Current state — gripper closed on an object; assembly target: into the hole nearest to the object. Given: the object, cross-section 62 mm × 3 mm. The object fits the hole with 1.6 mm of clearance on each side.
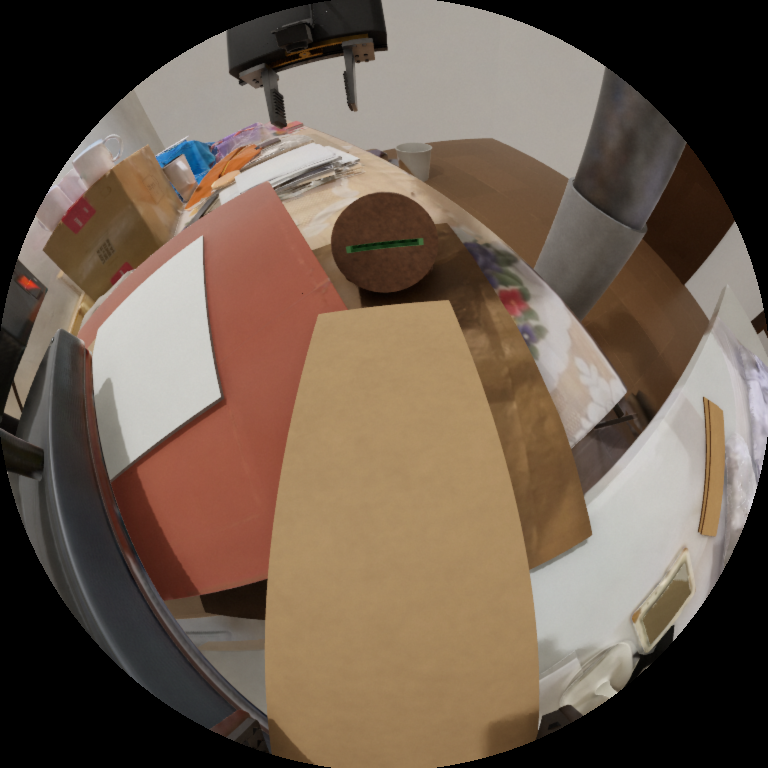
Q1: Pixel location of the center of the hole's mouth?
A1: x=384, y=244
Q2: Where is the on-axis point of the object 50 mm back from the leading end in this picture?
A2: x=386, y=389
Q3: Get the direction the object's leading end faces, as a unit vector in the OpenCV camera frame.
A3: [-0.03, -0.74, 0.67]
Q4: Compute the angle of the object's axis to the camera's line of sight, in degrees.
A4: 31.7 degrees
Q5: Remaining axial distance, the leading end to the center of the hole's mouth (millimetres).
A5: Hard to tell when looking along the axis: about 135 to 163 mm. A side view would settle it.
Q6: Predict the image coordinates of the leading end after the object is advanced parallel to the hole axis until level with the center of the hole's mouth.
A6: x=384, y=240
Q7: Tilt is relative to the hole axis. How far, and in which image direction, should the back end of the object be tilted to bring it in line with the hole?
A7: 1.8° to the left
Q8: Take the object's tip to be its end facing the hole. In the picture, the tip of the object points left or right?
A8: left
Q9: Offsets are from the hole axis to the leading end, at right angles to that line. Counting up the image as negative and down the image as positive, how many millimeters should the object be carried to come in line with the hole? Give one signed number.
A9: +5 mm
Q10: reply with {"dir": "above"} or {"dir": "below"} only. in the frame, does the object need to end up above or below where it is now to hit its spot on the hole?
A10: {"dir": "below"}
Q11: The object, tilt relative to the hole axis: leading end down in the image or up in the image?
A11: Up
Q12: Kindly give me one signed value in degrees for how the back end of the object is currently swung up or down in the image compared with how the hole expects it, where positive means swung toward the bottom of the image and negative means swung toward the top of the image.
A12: +4.4°
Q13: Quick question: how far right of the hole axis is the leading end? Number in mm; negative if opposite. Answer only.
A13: 0
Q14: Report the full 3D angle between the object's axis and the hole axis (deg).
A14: 4.8 degrees
